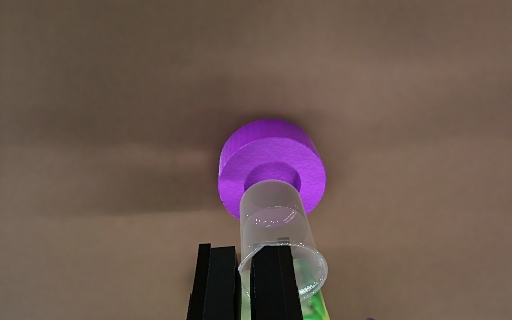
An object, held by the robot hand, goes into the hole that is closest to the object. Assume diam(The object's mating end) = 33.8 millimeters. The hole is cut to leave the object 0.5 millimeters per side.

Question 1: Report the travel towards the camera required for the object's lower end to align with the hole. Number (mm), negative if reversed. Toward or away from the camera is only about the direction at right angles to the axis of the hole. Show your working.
Leading end at (270, 202), hole at (272, 186)
Gap along the axis ≈ 17.7 mm
Pushed straight in, it lands at (267, 184)
Its miss has a component of 3.3 px towards the camera
Scale that way ≈ 1.37 px/mm
Offset = 3.3 / 1.37 = 2.4 mm
Answer: -2.4
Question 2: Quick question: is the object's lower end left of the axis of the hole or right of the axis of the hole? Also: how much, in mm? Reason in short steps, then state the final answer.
Leading end at (270, 202), hole at (272, 186)
Gap along the axis ≈ 17.7 mm
Pushed straight in, it lands at (267, 184)
Its miss has a component of 4.9 px left
Scale that way ≈ 1.67 px/mm
Offset = 4.9 / 1.67 = 2.9 mm
Answer: 2.9 mm left
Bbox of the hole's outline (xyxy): [243, 161, 301, 209]
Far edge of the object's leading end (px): (274, 223)
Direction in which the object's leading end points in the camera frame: [-0.06, -0.50, 0.86]
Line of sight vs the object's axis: 38 deg
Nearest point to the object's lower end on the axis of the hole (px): (276, 204)
